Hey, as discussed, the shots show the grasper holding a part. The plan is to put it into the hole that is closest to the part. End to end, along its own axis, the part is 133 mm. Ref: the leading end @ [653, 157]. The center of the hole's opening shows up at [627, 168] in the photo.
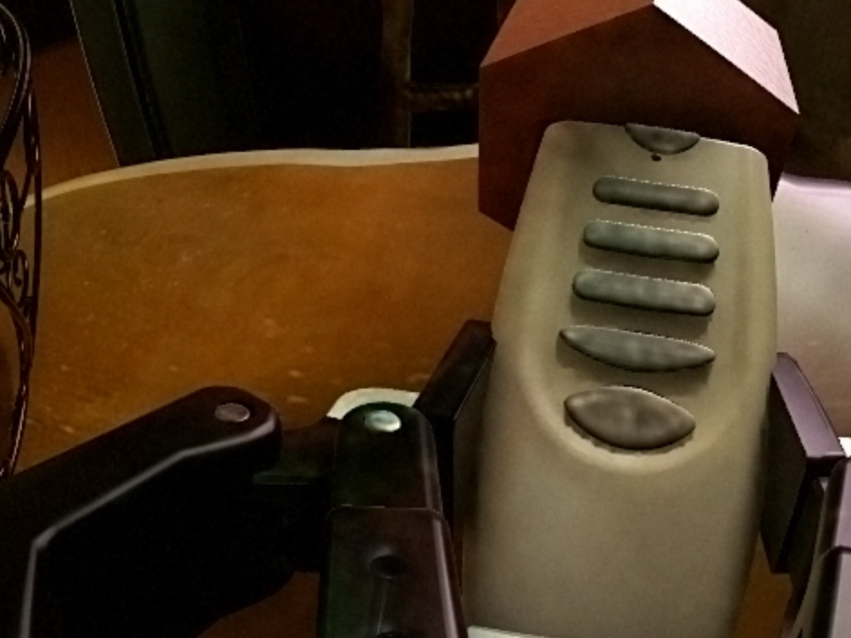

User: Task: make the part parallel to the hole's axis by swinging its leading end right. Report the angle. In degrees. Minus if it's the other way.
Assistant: -0.8

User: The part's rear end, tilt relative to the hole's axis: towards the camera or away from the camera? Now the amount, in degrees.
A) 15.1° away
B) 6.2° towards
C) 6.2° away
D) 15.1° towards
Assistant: A

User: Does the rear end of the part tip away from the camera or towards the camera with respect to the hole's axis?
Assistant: away

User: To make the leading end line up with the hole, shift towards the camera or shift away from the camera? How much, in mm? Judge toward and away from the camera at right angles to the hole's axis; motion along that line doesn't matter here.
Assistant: 11.3 mm away

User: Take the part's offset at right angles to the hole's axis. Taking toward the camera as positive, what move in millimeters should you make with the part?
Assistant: -11.3 mm
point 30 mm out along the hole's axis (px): [617, 253]
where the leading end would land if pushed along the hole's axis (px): [655, 131]
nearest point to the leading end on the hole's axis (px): [624, 195]

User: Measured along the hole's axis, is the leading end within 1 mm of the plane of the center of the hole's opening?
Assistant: no
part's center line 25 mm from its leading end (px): [643, 253]
